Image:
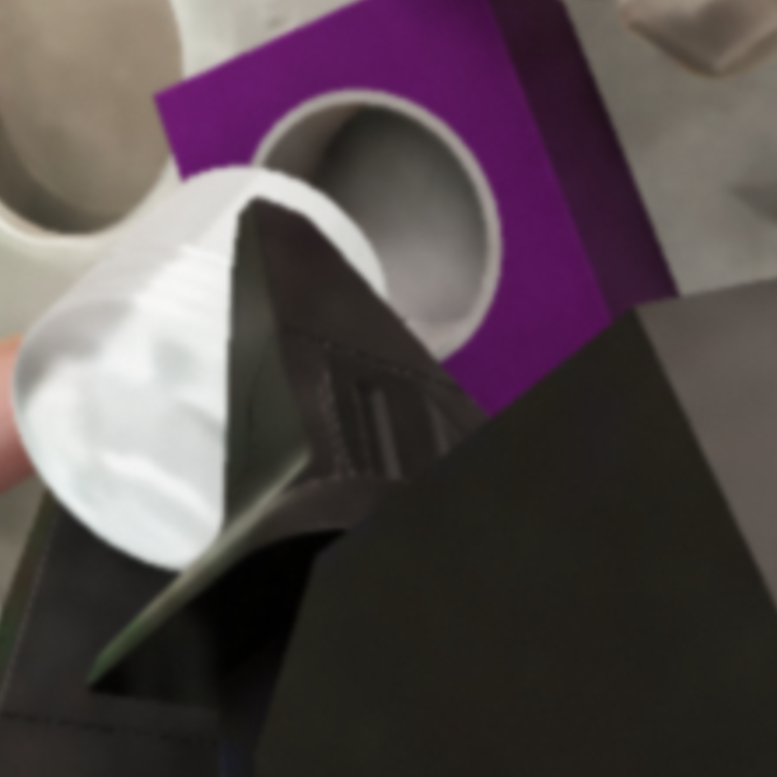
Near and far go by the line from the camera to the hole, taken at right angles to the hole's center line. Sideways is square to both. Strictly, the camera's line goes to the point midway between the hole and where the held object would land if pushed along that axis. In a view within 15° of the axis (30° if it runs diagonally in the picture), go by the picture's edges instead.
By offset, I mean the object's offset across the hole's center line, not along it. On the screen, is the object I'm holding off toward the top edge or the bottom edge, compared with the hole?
bottom
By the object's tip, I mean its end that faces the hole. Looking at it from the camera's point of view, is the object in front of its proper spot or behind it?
behind
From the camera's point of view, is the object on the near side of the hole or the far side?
The far side.
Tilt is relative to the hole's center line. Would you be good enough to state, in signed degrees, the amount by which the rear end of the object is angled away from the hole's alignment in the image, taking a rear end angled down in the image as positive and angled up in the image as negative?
+18°
